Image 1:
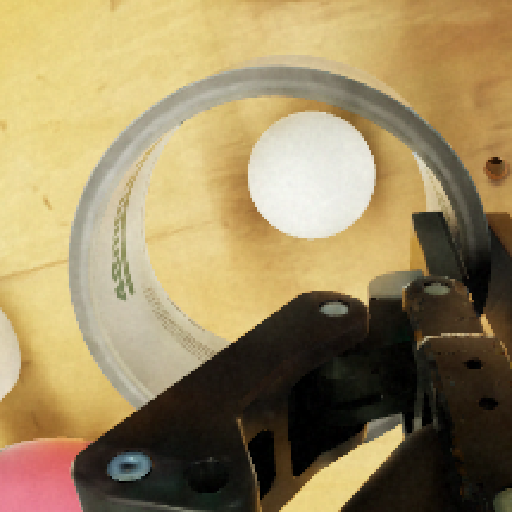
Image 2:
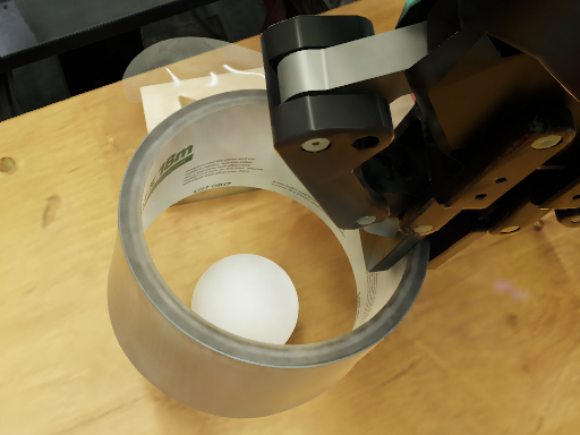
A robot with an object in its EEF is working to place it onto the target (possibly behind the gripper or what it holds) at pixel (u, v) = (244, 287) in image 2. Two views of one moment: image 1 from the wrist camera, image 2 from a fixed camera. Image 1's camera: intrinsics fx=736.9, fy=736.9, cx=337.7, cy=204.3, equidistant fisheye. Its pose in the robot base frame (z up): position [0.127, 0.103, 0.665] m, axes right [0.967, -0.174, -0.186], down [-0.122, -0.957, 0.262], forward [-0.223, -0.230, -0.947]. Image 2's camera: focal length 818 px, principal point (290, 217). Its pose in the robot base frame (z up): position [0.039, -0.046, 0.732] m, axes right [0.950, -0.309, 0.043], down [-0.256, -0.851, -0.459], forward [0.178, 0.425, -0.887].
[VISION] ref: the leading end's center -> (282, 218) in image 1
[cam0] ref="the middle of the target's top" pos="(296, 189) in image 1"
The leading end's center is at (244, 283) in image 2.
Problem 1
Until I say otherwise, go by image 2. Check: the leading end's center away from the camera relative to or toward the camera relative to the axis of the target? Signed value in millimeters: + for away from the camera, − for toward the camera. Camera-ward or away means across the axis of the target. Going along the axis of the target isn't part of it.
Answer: -4.6
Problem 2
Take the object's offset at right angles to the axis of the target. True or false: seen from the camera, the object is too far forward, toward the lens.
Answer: True
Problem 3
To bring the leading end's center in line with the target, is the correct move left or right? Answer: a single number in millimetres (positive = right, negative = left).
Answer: 0.2
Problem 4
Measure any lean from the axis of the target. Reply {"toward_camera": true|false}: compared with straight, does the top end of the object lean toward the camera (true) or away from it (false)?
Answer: {"toward_camera": false}
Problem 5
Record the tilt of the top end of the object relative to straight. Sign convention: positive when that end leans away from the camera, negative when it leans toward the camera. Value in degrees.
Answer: 3°
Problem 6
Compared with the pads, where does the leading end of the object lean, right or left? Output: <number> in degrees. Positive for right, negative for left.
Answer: 0
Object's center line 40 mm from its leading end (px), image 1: (272, 266)
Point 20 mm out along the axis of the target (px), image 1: (278, 208)
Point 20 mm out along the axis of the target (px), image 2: (244, 264)
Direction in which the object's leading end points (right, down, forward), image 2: [-0.24, 0.49, 0.84]
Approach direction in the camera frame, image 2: [-0.04, 0.46, 0.89]
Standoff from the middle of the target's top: 14.3 mm
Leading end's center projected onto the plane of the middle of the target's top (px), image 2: (244, 299)
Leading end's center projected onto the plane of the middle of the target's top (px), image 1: (294, 205)
